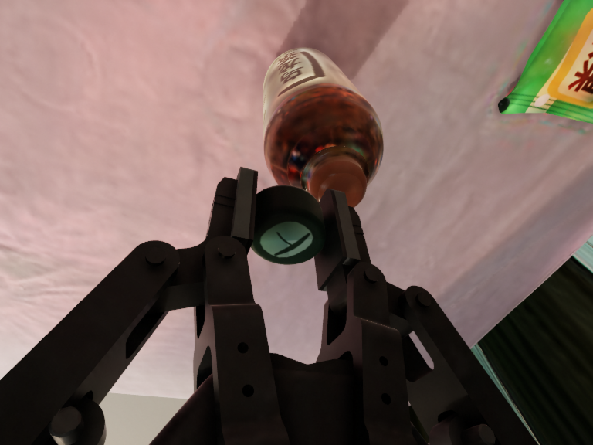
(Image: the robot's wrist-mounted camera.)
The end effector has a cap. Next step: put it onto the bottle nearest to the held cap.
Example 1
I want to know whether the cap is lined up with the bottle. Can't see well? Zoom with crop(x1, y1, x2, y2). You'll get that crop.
crop(160, 100, 430, 370)
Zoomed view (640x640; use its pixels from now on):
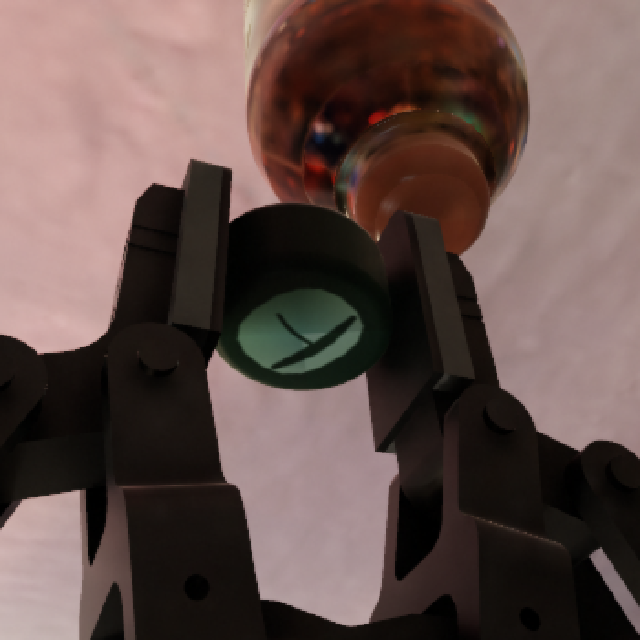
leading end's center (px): (295, 267)
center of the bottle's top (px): (429, 223)
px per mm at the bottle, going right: 5.4
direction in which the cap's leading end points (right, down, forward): [-0.06, -0.68, 0.73]
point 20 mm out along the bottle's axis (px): (454, 284)
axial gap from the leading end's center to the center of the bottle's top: 12.3 mm
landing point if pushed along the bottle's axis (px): (290, 231)
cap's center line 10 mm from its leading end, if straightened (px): (300, 301)
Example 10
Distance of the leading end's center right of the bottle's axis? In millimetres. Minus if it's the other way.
-25.2
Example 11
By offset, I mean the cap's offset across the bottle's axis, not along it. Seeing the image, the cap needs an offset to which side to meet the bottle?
The right
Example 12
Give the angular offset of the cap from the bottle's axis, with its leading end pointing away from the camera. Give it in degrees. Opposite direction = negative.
-7
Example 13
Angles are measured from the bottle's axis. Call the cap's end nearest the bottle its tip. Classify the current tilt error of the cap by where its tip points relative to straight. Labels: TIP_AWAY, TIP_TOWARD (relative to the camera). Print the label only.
TIP_TOWARD
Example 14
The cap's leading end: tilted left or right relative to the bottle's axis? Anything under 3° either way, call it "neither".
right
